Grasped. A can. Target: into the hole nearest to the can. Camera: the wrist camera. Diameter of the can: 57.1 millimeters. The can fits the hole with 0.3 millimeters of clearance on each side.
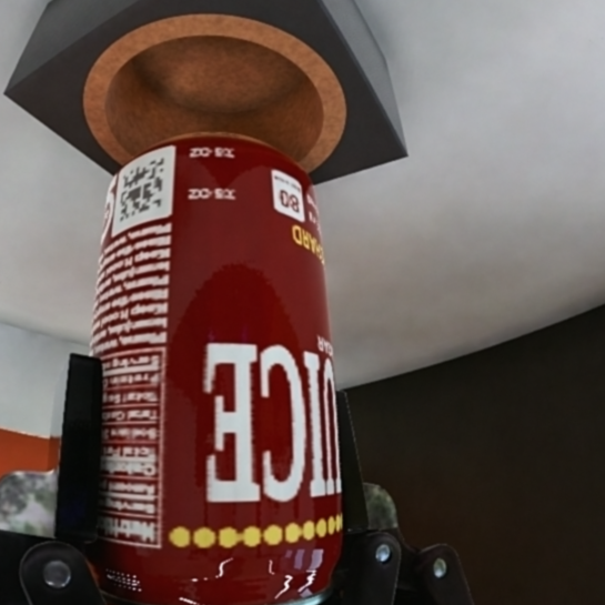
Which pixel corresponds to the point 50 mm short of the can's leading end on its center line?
(211, 362)
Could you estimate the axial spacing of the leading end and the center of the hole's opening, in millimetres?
8 mm
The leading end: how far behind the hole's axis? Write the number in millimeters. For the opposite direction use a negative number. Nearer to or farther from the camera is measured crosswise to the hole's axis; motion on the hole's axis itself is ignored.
17
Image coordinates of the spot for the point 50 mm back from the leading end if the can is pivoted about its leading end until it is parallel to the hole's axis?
(197, 361)
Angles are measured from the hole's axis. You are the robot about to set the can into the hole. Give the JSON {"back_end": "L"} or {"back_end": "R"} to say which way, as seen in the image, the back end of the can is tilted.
{"back_end": "R"}
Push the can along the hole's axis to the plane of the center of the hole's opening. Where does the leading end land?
(213, 162)
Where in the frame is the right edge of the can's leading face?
(297, 188)
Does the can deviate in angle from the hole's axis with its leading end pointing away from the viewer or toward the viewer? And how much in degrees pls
Toward, 1 deg
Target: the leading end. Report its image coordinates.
(211, 186)
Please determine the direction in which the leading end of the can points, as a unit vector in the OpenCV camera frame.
[0.00, -0.86, 0.50]
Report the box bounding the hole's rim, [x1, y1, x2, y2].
[104, 35, 323, 185]
